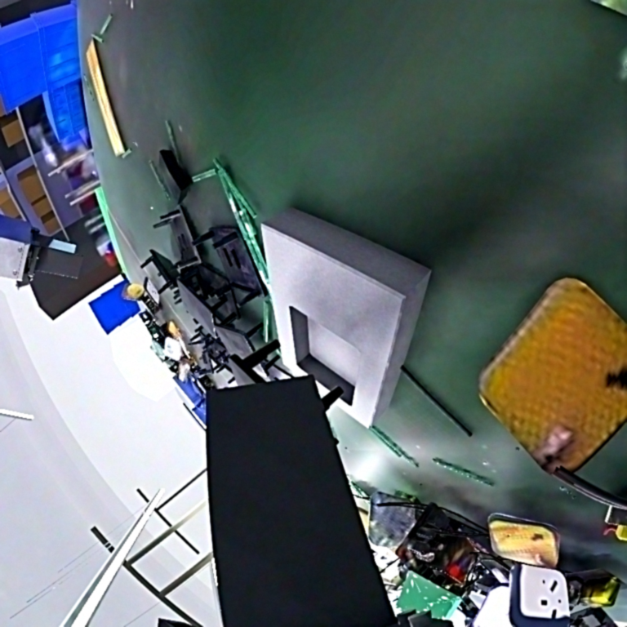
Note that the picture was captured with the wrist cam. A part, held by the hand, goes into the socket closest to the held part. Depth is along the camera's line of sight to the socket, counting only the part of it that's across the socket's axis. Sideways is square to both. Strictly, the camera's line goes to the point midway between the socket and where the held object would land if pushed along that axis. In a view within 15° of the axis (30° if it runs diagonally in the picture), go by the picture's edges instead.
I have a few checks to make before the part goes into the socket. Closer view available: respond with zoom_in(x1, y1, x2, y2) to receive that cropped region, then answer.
zoom_in(200, 210, 530, 540)
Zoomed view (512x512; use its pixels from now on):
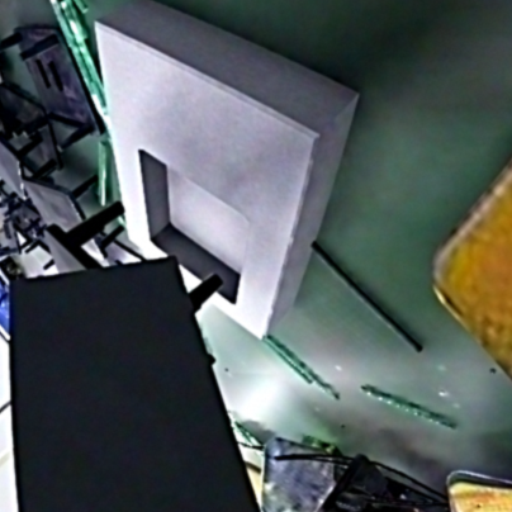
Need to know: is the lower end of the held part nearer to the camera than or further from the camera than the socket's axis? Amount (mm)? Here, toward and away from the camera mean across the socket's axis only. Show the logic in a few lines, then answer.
Leading end at (169, 287), socket at (190, 233)
Gap along the axis ≈ 22.9 mm
Pushed straight in, it lands at (230, 229)
Its miss has a component of 31.7 px nearer to the camera
Scale that way ≈ 1.67 px/mm
Offset = 31.7 / 1.67 = 19.0 mm
Answer: nearer, 19.0 mm
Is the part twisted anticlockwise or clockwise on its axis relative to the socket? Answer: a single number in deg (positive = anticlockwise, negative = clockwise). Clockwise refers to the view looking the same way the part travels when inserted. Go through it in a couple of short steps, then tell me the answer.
Across its leading end, its midline runs from (125, 251) to (219, 327)
Matched to the socket, that would run from (125, 249) to (219, 329)
So it's rolled about 3° anticlockwise
Answer: 3
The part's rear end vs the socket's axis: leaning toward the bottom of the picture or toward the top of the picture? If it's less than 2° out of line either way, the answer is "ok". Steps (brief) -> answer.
Leading end at (169, 287)
10 mm back along its center line: (138, 313)
If it were straight, that would be at (139, 315)
The difference has a component of 2.3 px toward the top of the picture
At about 4.35 px/mm, that's 2.3 / 4.35 = 0.5 mm
Its rear end leans asin(0.5 / 10) = 3° that way, so its leading end points toward the bottom of the picture
Answer: up
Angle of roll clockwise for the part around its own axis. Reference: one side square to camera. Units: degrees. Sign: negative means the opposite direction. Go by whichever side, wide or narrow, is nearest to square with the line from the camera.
-26
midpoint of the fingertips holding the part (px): (108, 349)
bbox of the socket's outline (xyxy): [137, 145, 249, 307]
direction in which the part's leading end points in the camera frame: [0.70, -0.49, 0.51]
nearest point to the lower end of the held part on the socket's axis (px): (134, 283)
